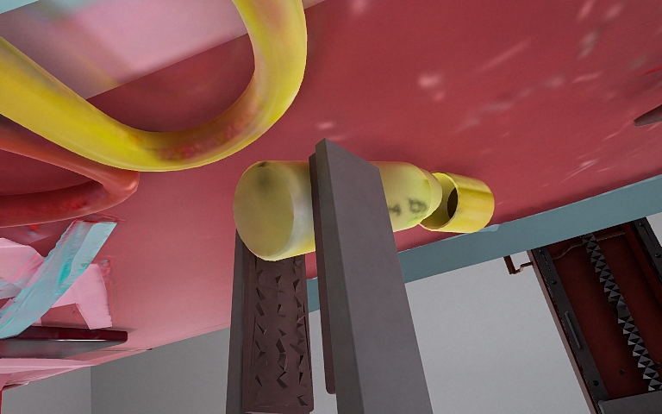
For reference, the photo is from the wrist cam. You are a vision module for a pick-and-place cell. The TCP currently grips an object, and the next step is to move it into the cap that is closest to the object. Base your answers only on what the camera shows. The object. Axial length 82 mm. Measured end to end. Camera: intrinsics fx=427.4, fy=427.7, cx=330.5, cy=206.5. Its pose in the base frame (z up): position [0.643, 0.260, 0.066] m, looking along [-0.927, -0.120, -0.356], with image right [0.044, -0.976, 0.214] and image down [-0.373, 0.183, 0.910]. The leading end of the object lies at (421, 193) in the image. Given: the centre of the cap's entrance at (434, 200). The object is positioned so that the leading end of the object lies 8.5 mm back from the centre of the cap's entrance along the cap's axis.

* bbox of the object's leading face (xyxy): [401, 170, 442, 215]
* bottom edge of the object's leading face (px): (419, 214)
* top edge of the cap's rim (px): (439, 174)
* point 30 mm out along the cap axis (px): (383, 193)
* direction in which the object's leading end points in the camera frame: [0.63, -0.08, 0.78]
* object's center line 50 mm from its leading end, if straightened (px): (321, 177)
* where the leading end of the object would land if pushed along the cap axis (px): (434, 195)
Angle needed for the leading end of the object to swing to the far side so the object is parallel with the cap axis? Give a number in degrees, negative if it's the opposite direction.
-12
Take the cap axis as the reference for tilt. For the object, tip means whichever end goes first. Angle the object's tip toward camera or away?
toward
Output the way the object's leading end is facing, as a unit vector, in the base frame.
[-0.66, -0.72, -0.21]
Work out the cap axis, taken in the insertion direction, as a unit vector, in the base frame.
[-0.59, -0.81, 0.00]
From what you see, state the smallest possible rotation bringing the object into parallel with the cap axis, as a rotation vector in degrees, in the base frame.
[-10, 7, 6]
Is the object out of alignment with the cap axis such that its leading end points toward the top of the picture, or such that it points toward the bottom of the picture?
up
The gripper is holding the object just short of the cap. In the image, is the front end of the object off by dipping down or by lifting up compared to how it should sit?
up
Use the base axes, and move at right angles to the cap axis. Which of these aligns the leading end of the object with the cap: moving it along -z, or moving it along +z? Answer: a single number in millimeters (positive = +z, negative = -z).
2.1
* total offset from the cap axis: 2.3 mm
